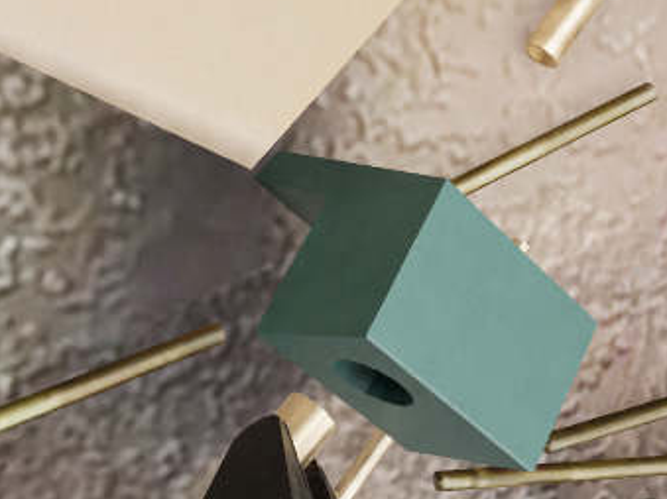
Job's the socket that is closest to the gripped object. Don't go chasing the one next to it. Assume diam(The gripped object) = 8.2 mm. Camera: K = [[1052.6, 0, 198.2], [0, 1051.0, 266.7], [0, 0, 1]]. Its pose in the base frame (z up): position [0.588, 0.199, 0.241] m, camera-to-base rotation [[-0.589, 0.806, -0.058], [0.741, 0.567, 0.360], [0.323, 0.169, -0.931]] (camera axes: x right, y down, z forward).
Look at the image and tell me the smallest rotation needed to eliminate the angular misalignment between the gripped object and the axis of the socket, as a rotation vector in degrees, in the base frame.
[-3, -5, 11]
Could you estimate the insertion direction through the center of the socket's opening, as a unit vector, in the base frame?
[-0.96, 0.00, -0.27]
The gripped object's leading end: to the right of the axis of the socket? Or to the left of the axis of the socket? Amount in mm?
Left, 5.9 mm
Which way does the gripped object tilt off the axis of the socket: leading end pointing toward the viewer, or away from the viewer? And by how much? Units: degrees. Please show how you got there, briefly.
If it were straight, the gripped object would be seen about 76° from end-on
It's seen about 74° from end-on
Its back end leans 76 - 74 = 2° toward the viewer, so its leading end points away from the viewer
Answer: Away, 2°
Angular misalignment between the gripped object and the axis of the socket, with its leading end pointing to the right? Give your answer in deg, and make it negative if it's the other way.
12
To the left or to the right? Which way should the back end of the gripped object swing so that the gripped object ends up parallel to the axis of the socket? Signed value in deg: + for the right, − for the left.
12
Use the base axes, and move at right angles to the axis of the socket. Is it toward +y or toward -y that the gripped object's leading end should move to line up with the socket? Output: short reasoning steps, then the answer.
Move to the right ≈ 5.9 mm, along [-0.15, 0.84, 0.52]
Move away from the viewer ≈ 10.5 mm, along [0.23, 0.54, -0.81]
y: 5.9 × 0.84 + 10.5 × 0.54 = 10.6 mm
Answer: +y
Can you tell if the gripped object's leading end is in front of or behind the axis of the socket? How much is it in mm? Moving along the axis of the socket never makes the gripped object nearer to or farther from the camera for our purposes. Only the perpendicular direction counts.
In front, 10.5 mm
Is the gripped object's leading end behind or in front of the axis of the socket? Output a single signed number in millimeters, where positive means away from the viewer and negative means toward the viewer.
-10.5
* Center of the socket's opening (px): x=372, y=383
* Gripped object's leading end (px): x=313, y=411
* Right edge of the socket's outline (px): x=413, y=403
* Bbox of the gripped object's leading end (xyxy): [291, 392, 336, 431]
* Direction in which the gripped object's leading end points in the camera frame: [0.65, -0.69, 0.30]
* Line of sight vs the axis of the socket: 73°
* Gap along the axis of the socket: 11.2 mm
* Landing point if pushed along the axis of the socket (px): x=347, y=346
